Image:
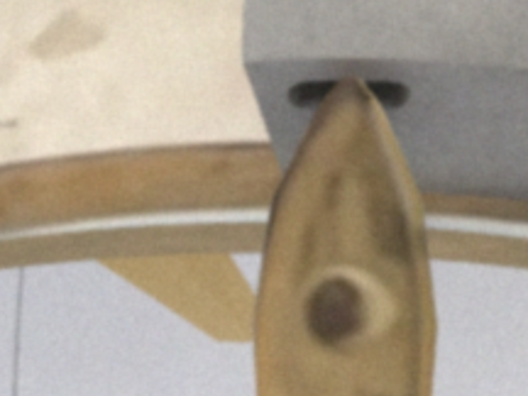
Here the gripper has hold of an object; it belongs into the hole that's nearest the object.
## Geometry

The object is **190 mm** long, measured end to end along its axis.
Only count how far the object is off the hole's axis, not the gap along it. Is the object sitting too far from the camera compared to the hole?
No
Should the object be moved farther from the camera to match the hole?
Yes
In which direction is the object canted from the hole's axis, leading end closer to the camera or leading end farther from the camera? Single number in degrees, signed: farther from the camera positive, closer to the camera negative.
1
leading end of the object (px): (349, 82)
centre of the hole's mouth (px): (348, 95)
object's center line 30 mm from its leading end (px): (347, 291)
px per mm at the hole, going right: 7.3
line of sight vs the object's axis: 63 degrees
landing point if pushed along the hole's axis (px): (349, 75)
